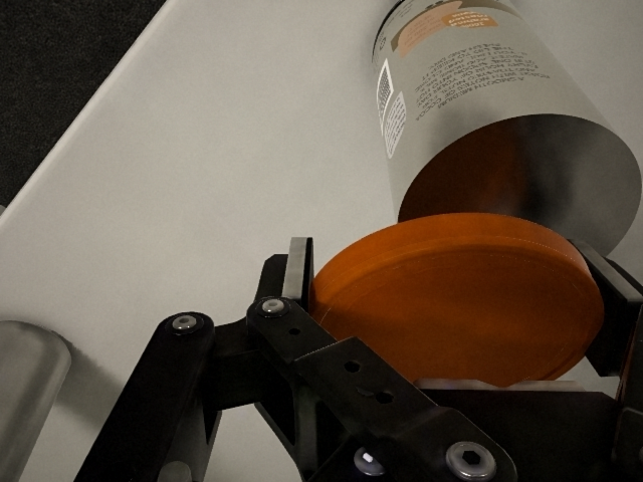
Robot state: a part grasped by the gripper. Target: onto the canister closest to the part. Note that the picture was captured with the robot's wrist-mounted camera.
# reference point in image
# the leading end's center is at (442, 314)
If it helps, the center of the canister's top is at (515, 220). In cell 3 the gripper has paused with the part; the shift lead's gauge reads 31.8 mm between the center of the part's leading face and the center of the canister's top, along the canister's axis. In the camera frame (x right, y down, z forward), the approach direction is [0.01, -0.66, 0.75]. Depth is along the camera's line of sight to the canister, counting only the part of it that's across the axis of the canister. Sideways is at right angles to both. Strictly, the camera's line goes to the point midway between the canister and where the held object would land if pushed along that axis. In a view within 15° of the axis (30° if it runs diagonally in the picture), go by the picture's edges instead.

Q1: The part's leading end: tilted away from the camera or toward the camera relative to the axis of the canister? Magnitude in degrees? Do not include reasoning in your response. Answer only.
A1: Toward, 5 degrees
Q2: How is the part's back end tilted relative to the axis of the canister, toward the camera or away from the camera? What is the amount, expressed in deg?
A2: Away, 5 degrees
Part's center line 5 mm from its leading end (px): (445, 330)
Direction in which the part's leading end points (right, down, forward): [0.00, -0.72, 0.70]
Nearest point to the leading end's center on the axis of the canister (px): (547, 296)
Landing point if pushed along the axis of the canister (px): (426, 238)
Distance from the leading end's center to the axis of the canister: 27.4 mm
